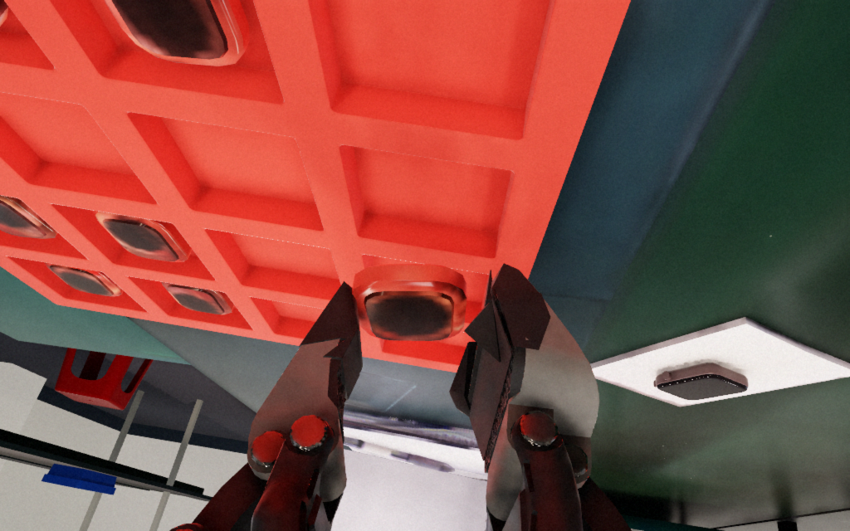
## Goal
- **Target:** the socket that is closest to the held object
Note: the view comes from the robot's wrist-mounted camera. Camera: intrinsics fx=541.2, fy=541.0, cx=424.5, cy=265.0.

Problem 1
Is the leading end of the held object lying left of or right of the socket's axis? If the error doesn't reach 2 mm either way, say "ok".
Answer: ok
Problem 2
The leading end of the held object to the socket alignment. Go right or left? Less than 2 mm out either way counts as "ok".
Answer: ok
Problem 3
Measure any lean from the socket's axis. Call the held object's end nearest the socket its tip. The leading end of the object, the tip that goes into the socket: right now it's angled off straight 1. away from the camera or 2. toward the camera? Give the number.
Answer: 1
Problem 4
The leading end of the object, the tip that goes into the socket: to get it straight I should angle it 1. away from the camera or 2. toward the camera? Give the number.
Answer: 2
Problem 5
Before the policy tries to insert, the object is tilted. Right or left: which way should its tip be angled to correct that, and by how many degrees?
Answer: Right, 8 degrees
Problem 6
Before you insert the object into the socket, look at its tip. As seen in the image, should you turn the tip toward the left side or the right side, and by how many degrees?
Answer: The right side, 8 degrees
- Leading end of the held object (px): (411, 291)
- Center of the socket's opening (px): (425, 209)
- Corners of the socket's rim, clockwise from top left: (338, 144), (520, 171), (494, 259), (354, 237)
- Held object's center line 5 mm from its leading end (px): (410, 306)
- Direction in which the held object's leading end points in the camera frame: [0.02, -0.86, 0.51]
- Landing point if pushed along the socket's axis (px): (426, 210)
